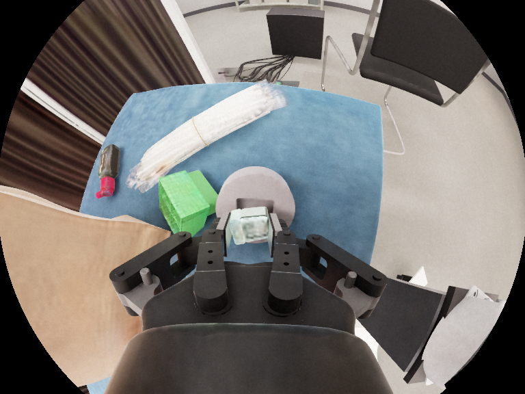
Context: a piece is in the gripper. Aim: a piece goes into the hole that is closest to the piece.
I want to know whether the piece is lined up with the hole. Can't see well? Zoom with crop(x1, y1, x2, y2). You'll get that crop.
crop(190, 170, 290, 270)
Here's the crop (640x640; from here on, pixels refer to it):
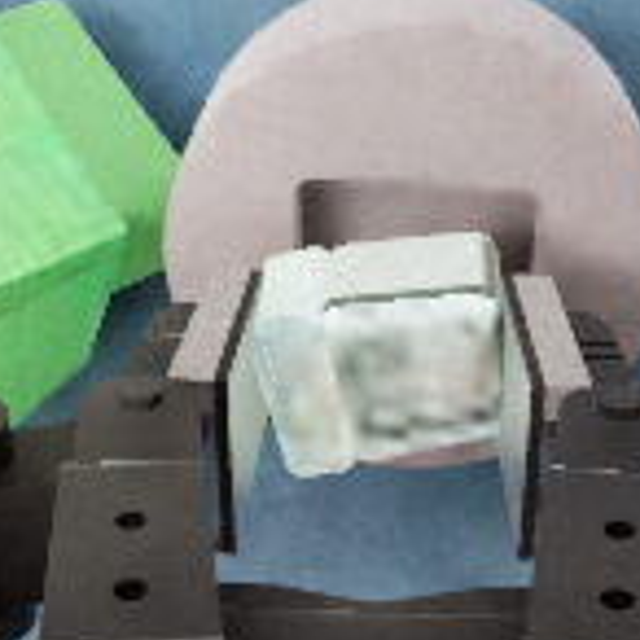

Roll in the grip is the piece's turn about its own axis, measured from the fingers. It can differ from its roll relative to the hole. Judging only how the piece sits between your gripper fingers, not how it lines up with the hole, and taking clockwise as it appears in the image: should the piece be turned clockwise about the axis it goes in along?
Yes

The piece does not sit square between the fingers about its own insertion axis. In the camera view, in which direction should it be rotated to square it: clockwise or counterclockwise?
Clockwise

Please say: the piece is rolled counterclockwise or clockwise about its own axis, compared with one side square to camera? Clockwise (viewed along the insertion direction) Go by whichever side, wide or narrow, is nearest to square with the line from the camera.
Counterclockwise

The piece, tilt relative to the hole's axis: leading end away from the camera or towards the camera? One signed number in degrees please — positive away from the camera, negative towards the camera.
4

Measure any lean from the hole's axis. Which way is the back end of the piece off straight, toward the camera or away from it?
Toward the camera, by 4°.

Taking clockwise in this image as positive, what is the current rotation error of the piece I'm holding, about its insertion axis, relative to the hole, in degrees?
-11°

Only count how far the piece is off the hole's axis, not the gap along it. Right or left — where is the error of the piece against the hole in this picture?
Left

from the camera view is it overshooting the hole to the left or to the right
to the left

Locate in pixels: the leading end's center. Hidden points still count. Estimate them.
(389, 312)

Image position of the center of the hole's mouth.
(419, 268)

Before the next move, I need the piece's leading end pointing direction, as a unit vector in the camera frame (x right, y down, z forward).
[-0.05, -0.36, 0.93]

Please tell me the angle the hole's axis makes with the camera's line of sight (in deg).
30

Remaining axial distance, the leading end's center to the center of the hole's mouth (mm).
12.5 mm

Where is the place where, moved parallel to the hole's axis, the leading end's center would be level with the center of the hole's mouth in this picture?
(390, 269)
